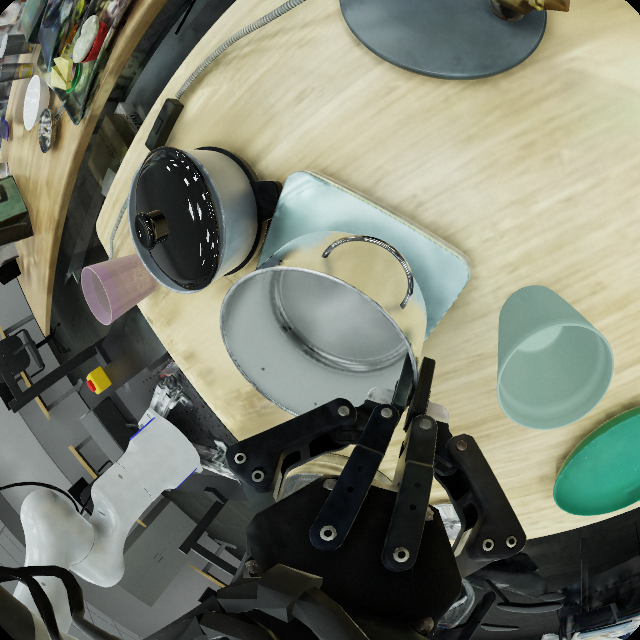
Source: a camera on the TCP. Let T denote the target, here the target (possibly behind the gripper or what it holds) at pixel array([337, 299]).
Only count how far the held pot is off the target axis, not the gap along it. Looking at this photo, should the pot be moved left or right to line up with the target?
It should be moved left.
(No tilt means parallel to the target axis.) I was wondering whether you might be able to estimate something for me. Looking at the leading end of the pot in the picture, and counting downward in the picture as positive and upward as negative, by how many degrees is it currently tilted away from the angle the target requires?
-10°
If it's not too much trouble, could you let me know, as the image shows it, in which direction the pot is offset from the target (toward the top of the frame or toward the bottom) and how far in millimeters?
Toward the top of the frame, 5.5 mm
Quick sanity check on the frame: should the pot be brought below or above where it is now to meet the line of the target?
Below
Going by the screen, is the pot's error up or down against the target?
The error is up on the screen.
